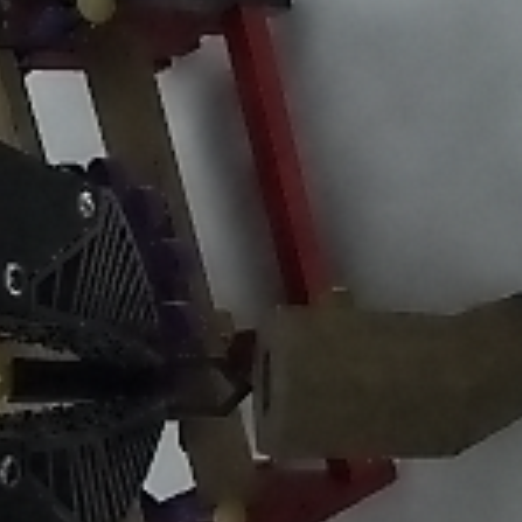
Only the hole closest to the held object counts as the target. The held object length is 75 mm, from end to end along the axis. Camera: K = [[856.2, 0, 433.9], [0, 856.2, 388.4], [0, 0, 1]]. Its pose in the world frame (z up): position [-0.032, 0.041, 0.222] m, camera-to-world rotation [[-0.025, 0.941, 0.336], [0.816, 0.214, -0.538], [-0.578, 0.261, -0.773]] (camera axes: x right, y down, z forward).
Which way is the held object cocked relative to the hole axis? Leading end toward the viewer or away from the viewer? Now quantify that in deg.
away, 9.2 degrees
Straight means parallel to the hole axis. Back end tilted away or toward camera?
toward
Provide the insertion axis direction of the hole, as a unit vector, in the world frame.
[0.12, 0.55, -0.83]
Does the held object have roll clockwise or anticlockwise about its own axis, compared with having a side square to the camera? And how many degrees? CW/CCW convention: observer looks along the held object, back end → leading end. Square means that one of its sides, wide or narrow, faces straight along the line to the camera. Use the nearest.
Hard to tell from this view: probably between 4.0 degrees anticlockwise and 33.0 degrees anticlockwise. A closer look or another angle would help.
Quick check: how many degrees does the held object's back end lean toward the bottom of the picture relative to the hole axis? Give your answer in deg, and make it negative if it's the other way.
-1.0
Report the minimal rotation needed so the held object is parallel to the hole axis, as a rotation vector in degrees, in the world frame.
[8, 3, 3]
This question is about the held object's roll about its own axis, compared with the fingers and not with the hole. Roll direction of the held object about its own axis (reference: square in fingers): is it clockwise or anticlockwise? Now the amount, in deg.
Hard to tell from this view: somewhere between 3.0 degrees clockwise and 26.0 degrees anticlockwise. A closer look or another angle would help.
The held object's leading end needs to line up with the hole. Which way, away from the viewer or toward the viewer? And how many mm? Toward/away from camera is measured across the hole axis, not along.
Hard to tell from this view: somewhere between 18.0 mm toward and 1.0 mm away. A closer look or another angle would help.
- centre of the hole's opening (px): (266, 382)
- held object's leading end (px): (252, 388)
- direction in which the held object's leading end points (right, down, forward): [0.85, 0.03, 0.53]
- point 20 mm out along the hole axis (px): (185, 380)
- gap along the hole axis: 3.2 mm
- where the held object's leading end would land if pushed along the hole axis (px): (264, 389)
